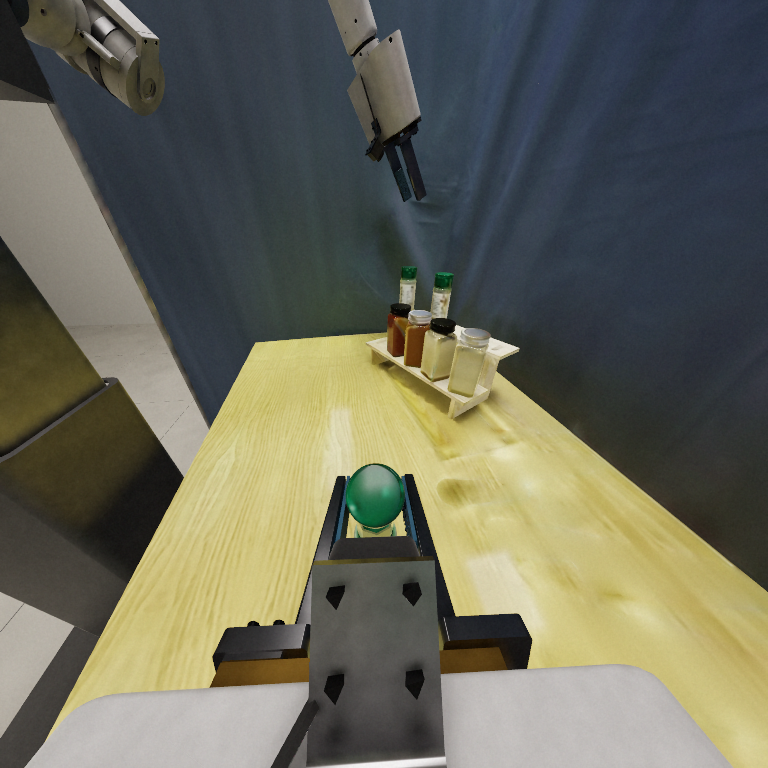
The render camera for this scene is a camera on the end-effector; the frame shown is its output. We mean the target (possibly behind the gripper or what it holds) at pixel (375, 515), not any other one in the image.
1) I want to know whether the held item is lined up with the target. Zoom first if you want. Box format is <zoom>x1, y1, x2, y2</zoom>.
<zoom>270, 440, 440, 610</zoom>
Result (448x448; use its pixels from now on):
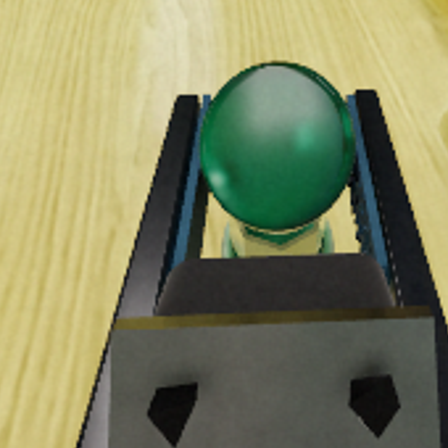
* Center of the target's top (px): (278, 198)
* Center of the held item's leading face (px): (277, 154)
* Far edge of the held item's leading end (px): (277, 83)
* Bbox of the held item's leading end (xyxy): [208, 84, 345, 233]
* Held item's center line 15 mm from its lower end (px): (277, 145)
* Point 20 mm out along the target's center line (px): (278, 157)
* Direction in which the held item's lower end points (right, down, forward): [-0.03, 0.54, 0.84]
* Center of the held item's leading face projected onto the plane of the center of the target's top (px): (277, 227)
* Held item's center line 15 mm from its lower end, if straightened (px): (277, 117)
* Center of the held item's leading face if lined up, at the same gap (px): (278, 124)
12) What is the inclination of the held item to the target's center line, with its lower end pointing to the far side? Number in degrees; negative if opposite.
+24.7
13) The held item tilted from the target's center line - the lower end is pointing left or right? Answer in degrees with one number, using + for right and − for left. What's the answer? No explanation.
-0.1
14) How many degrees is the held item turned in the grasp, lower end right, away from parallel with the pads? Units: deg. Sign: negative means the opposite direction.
-0.4
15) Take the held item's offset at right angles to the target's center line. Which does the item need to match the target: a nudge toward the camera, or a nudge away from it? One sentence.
It needs a nudge away from the camera.
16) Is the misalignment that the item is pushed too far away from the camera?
No
